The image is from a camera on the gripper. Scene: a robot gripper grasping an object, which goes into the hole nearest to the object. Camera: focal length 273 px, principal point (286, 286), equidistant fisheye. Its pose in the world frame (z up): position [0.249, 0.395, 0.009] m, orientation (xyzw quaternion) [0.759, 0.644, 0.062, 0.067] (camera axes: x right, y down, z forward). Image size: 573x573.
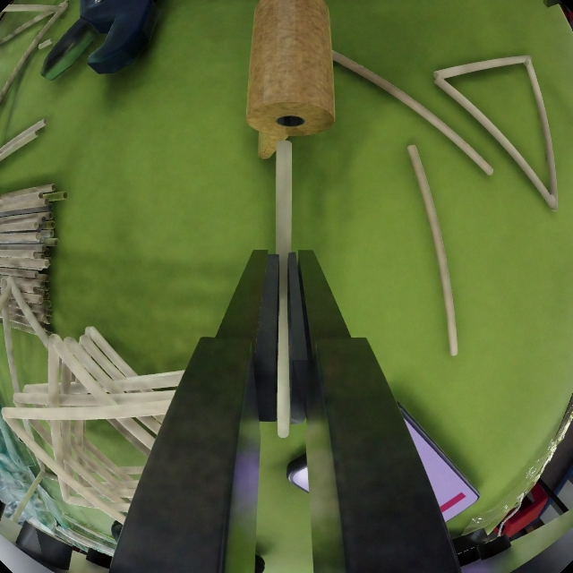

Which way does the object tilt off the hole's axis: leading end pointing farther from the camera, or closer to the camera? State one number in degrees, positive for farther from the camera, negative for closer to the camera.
-5
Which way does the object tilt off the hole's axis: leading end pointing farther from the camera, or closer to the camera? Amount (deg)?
5° closer
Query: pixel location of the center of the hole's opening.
(290, 121)
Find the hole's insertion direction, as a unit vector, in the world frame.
[-0.98, 0.18, 0.00]
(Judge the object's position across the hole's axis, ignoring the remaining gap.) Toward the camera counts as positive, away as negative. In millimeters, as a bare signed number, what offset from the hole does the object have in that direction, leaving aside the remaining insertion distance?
-3.4
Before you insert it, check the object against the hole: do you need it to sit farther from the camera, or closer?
Closer
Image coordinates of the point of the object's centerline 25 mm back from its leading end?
(283, 230)
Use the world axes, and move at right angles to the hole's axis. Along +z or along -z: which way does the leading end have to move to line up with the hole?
+z
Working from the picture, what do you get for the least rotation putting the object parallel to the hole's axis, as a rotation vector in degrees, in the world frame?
[-1, -5, 0]
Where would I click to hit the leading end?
(284, 141)
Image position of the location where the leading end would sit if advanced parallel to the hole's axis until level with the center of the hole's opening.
(284, 126)
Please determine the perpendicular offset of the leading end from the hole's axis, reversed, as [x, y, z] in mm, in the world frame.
[0.3, 1.6, 3.4]
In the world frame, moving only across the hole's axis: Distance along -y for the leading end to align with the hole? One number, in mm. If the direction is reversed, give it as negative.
-1.6
